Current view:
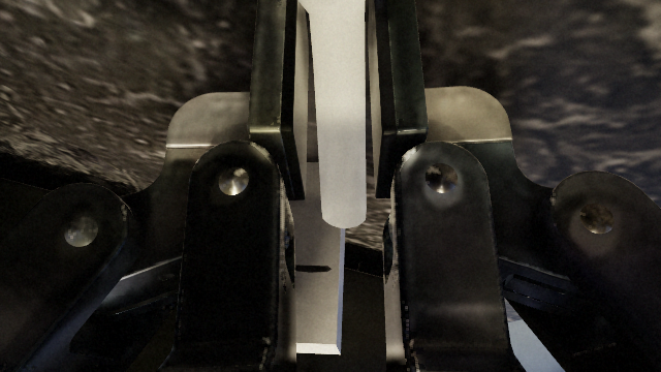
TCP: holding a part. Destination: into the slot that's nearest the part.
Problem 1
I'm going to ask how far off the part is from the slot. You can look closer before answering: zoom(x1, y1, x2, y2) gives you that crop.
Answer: zoom(260, 130, 460, 330)
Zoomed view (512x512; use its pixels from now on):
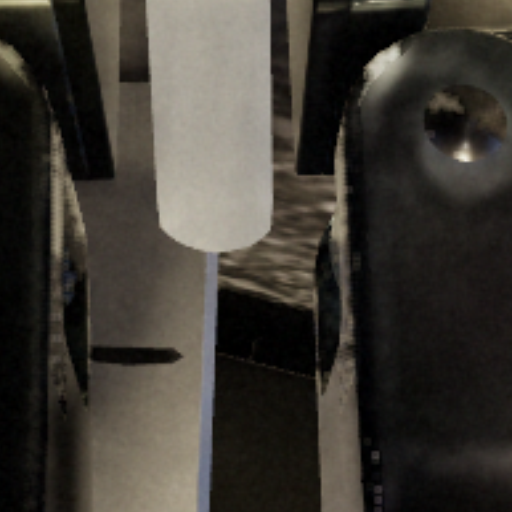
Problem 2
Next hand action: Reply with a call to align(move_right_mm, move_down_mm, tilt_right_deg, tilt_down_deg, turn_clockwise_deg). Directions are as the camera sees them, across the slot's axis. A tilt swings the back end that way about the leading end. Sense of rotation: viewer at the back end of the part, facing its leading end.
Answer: align(-14.5, 2.2, 0, 8, 0)
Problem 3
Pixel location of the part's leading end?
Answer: [217, 247]
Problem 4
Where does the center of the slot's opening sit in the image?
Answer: [129, 356]
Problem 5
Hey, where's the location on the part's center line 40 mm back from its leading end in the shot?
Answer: [200, 49]
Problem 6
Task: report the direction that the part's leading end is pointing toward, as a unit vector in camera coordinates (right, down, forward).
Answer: [0.06, 0.52, 0.85]
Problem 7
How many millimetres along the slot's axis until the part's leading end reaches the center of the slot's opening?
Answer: 43.0 mm
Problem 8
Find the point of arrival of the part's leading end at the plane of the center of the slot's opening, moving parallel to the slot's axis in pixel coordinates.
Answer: [227, 340]
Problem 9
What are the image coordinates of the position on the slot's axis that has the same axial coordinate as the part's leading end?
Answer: [93, 267]
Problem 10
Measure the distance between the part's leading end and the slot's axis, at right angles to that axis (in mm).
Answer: 14.7 mm
